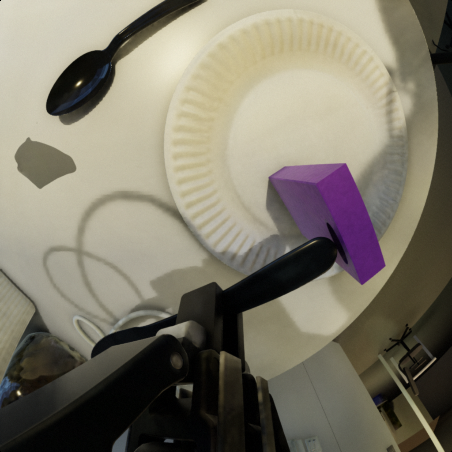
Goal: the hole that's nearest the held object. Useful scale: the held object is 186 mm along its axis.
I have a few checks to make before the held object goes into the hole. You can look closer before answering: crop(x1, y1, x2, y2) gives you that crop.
crop(190, 190, 370, 370)
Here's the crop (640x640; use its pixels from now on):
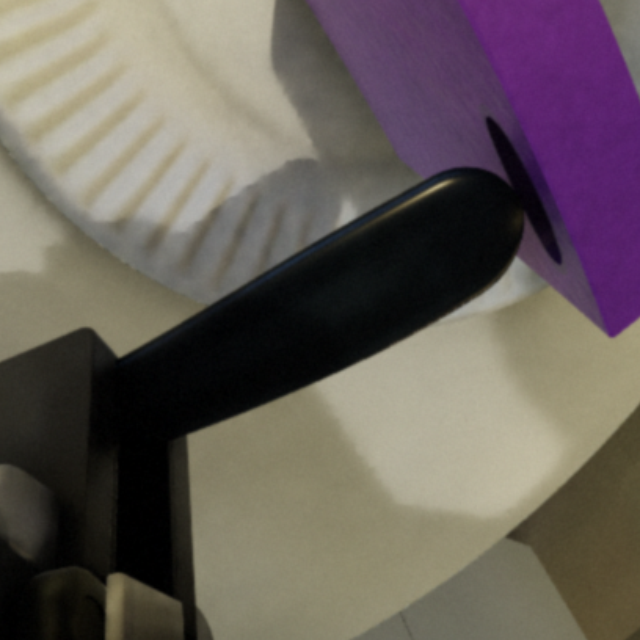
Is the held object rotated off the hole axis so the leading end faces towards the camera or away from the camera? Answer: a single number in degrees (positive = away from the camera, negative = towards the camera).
-1
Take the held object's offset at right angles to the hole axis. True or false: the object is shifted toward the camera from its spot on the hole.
False
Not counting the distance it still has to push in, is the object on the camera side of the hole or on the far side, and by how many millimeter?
On the far side, 2 mm.
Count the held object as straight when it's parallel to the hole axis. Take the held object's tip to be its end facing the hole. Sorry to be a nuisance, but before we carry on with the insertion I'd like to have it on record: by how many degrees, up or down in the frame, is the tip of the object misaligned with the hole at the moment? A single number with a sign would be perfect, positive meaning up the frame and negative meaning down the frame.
-4°
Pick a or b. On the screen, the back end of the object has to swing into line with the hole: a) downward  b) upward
a
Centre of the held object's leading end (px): [518, 199]
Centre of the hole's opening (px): [526, 194]
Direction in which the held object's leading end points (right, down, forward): [0.85, -0.50, -0.16]
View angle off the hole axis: 75 deg
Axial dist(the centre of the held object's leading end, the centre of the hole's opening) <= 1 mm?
Yes
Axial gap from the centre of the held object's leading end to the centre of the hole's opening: 1 mm
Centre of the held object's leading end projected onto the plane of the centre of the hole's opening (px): [523, 195]
